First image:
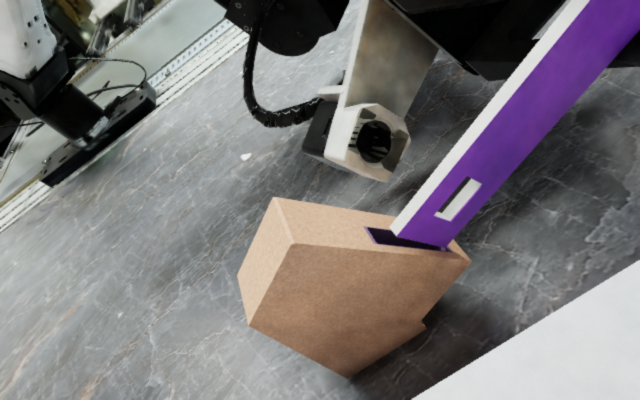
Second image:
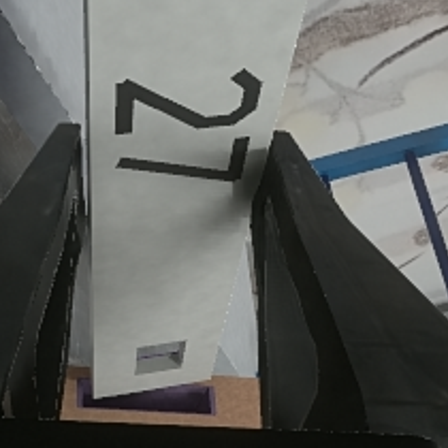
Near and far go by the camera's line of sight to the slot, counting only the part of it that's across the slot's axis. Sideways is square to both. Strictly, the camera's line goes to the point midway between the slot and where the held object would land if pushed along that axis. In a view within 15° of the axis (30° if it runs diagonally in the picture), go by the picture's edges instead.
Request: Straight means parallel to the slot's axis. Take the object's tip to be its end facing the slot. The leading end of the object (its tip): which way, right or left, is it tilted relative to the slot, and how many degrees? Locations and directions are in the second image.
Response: Right, 8°
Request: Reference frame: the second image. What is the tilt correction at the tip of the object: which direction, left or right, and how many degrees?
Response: Left, 8°
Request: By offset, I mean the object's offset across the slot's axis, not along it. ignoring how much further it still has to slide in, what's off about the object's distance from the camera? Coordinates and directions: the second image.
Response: it's too far
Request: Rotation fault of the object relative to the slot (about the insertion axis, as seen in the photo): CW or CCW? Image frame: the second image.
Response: CCW
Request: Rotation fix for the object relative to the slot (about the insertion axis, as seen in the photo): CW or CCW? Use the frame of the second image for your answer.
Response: CW
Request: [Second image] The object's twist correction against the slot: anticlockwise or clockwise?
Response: The twist correction is clockwise.
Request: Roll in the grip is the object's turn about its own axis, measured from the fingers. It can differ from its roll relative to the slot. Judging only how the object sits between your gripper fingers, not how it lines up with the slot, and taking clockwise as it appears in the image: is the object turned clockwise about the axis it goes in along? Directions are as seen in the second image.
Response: No
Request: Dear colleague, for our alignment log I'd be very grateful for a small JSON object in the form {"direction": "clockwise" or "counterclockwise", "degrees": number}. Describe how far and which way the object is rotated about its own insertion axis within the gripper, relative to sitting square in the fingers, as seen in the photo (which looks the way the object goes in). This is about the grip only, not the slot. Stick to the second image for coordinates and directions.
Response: {"direction": "counterclockwise", "degrees": 12}
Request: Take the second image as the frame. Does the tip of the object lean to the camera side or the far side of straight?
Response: It leans to the far side, by 7°.
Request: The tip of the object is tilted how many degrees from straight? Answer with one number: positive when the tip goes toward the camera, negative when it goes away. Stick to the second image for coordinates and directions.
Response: -7°
